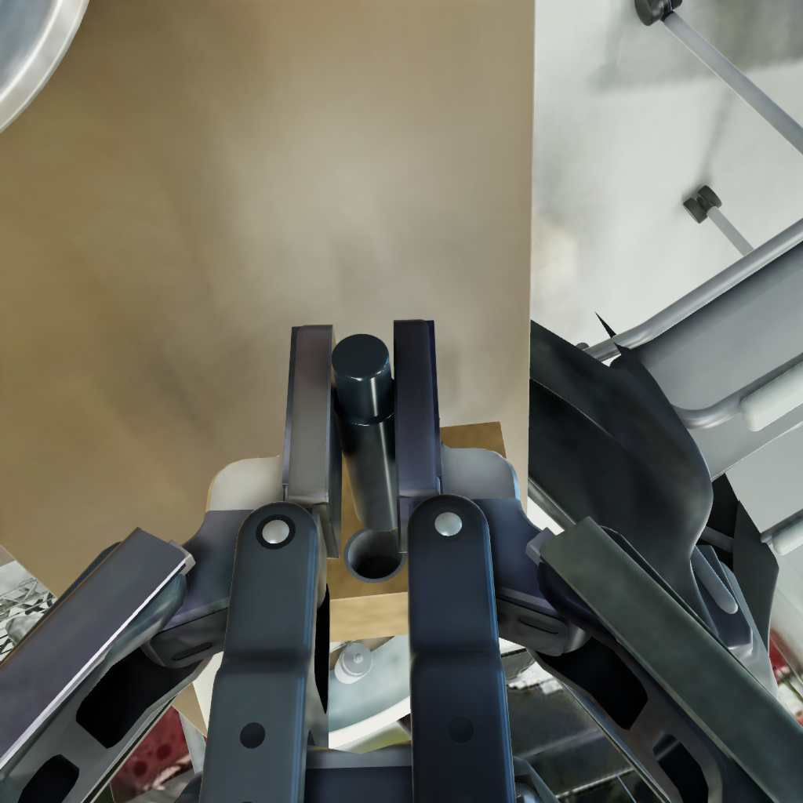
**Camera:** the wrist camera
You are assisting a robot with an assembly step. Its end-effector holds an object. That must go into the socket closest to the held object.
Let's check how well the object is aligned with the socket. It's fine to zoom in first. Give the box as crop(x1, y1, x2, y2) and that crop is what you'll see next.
crop(240, 330, 580, 670)
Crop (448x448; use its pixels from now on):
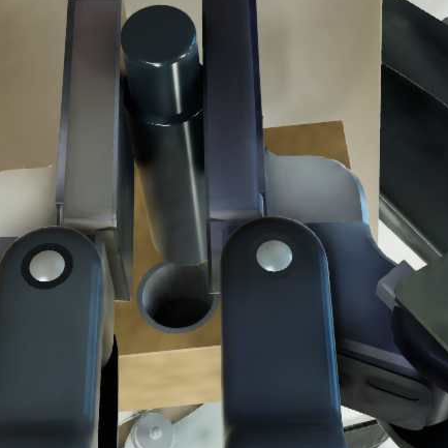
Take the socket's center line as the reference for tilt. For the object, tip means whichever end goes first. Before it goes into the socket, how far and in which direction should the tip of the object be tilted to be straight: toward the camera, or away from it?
3° toward the camera
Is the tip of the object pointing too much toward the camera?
No
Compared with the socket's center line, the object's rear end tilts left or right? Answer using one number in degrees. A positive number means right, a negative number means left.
0
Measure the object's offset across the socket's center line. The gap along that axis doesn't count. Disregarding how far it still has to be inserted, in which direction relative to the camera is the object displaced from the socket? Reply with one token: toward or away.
toward
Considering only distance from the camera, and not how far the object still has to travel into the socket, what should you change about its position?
Move it farther from the camera
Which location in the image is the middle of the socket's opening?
(178, 294)
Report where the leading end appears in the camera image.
(188, 233)
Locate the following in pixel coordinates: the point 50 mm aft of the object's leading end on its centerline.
(160, 53)
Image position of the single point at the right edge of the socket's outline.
(213, 288)
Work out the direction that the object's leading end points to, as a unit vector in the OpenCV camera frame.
[0.05, 0.56, 0.83]
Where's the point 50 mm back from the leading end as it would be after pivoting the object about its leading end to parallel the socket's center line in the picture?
(157, 35)
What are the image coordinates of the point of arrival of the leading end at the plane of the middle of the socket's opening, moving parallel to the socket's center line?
(201, 316)
